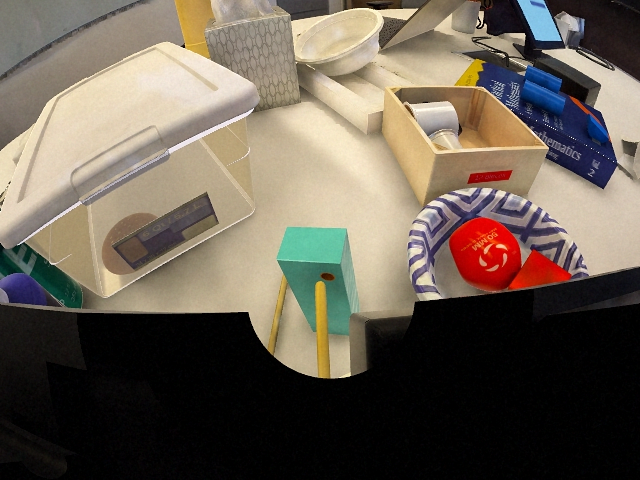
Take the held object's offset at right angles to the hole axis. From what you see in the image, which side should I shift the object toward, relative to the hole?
The right

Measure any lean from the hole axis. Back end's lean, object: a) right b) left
a

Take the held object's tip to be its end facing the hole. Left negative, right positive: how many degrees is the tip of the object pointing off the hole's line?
-13°

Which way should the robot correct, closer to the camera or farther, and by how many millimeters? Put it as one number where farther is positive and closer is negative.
+4.1 mm

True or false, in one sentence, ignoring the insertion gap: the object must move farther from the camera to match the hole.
True, it must move farther from the camera.

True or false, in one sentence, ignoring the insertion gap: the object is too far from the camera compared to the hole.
False, it is not too far from the camera.
